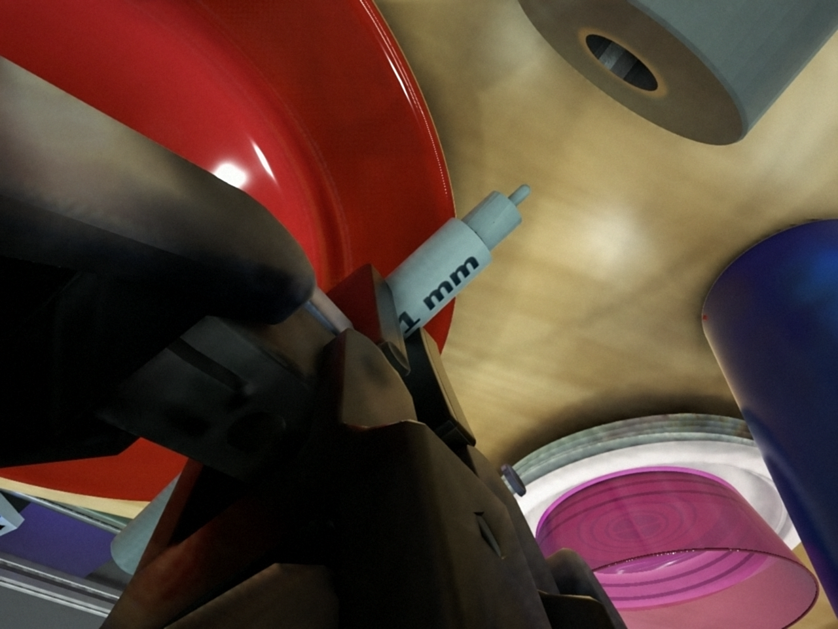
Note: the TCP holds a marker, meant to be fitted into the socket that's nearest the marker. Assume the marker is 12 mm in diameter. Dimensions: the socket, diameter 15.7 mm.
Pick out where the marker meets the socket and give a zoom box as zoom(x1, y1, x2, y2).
zoom(320, 0, 760, 440)
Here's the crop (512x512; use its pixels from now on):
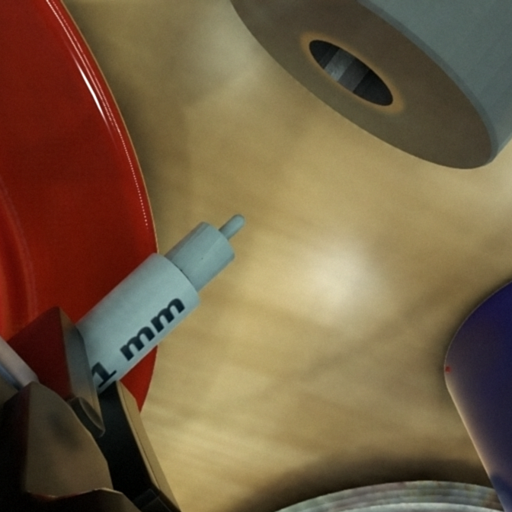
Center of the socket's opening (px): (350,73)
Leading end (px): (243,216)
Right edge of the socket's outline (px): (391,104)
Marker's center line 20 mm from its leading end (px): (161,292)
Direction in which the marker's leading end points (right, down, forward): [0.73, -0.68, 0.11]
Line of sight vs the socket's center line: 75 degrees
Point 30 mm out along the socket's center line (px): (228,234)
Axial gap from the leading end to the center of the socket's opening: 26.2 mm
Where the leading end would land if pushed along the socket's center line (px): (344,83)

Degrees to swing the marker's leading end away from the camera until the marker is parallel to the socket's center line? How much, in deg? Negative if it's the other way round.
-23

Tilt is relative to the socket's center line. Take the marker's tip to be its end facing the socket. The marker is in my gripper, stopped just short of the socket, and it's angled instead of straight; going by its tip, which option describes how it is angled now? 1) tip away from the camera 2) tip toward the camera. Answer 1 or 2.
1

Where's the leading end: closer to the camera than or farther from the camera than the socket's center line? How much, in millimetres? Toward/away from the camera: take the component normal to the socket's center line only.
5.8 mm farther

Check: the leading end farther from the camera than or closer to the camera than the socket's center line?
Farther

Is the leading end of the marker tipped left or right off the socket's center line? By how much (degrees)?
9 degrees right

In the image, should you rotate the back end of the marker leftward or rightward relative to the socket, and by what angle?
Rightward, 9°
